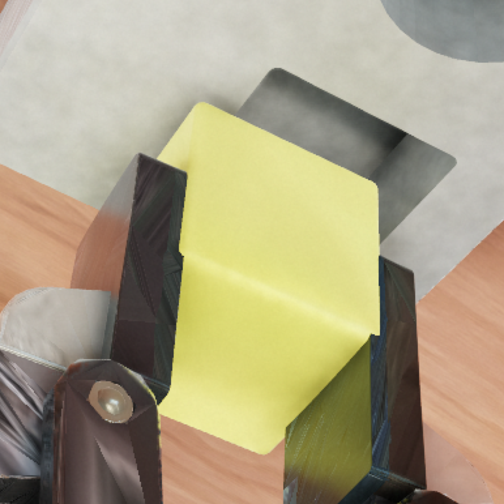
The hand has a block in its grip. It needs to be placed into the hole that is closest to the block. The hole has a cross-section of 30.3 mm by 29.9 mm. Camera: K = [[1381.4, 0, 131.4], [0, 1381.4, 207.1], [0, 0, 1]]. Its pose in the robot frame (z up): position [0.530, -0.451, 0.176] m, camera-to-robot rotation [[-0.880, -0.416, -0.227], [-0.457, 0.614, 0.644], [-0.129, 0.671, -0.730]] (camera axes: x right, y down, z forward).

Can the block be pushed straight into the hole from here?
Not yet. Shift the block 9.5 mm to the right and 3.5 mm nearer to the camera. Then guide it straight in.
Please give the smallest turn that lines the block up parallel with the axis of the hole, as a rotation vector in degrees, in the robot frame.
[0, 1, 0]
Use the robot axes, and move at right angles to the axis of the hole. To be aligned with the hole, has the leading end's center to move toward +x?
No
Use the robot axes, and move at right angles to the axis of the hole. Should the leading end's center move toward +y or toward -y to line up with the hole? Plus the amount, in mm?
7.6 mm -y
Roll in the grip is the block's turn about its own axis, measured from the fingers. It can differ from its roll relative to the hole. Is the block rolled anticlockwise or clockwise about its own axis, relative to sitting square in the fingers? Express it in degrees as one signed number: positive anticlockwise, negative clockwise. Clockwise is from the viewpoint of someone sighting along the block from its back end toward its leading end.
-1
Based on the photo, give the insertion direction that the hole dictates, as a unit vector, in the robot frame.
[0.00, 0.00, -1.00]
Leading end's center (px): [238, 205]
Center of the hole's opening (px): [307, 183]
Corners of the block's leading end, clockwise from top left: [198, 94], [381, 181], [273, 303], [104, 227]
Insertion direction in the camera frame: [0.13, -0.67, 0.73]
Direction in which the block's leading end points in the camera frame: [0.12, -0.68, 0.73]
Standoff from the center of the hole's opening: 1.9 mm
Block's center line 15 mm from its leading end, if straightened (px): [230, 280]
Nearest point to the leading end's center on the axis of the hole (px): [307, 192]
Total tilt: 1°
